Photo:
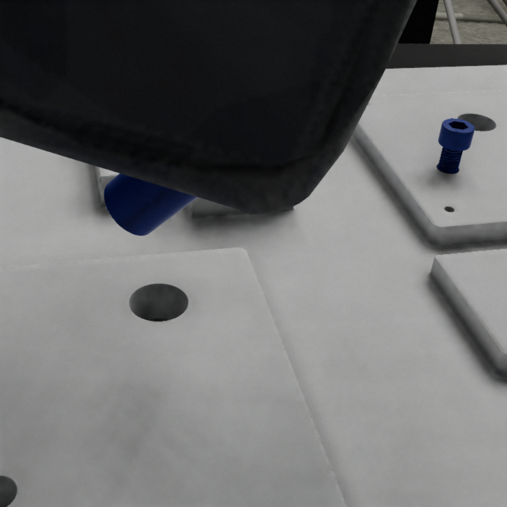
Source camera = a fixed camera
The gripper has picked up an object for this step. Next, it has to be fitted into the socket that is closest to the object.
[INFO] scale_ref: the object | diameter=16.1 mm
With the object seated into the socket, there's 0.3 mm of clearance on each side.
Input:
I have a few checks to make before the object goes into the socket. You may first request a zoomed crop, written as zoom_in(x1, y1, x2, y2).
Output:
zoom_in(0, 110, 260, 370)
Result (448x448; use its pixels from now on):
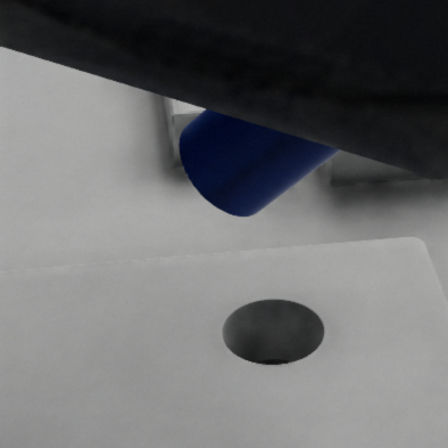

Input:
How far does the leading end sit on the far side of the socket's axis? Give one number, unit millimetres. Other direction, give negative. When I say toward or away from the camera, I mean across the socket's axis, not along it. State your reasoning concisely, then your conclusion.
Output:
Leading end at (221, 169), socket at (273, 330)
Gap along the axis ≈ 37.0 mm
Pushed straight in, it lands at (227, 362)
Its miss has a component of 30.5 px nearer to the camera
Scale that way ≈ 3.96 px/mm
Offset = 30.5 / 3.96 = 7.7 mm
Answer: -7.7

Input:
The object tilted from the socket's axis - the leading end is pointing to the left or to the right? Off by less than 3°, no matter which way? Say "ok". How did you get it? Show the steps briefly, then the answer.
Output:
Leading end at (221, 169)
10 mm back along its center line: (266, 134)
If it were straight, that would be at (219, 109)
The difference has a component of 46.1 px to the right
At about 7.15 px/mm, that's 46.1 / 7.15 = 6.4 mm
Its rear end leans asin(6.4 / 10) = 40° that way, so its leading end points to the left
Answer: left

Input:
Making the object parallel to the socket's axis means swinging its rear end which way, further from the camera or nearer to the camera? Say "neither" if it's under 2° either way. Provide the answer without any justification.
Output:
further

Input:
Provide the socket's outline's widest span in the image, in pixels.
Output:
101 px

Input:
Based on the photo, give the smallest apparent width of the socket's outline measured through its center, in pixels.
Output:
64 px

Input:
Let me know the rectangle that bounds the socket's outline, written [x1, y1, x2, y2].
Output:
[222, 299, 323, 363]

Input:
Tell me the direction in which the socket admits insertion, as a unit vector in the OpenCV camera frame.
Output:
[-0.07, 0.81, 0.59]

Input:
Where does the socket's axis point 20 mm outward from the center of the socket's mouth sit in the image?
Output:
(272, 233)

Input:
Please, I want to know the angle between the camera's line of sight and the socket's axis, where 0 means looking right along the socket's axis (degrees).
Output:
50°

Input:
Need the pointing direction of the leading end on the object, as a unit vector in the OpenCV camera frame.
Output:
[-0.72, 0.47, 0.52]
